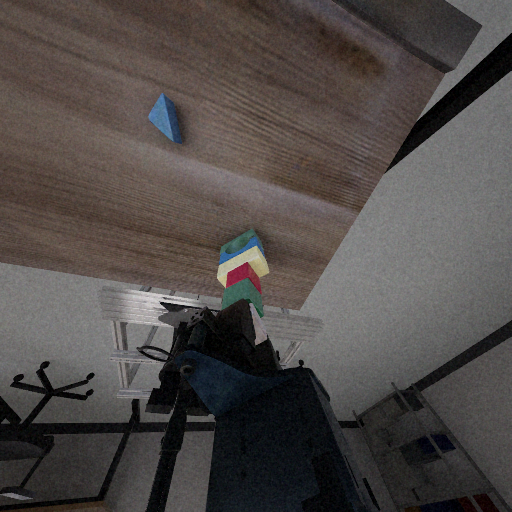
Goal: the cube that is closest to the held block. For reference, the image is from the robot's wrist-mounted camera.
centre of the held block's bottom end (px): [243, 322]
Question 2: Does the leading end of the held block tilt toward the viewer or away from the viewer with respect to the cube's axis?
away
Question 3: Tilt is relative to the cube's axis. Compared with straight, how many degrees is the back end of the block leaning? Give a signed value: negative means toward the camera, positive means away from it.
-14°
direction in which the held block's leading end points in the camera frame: [-0.10, -0.28, 0.95]
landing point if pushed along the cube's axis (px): [242, 314]
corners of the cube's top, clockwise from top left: [220, 311], [249, 297], [265, 316], [237, 328]
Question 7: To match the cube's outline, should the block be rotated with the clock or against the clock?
against
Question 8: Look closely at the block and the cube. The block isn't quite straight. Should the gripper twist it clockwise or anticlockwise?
anticlockwise
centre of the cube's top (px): [243, 314]
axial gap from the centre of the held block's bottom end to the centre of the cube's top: 8.4 mm
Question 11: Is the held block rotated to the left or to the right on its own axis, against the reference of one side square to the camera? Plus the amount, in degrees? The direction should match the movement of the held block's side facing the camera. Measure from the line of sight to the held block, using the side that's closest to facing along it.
left, 24°
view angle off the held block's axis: 38°
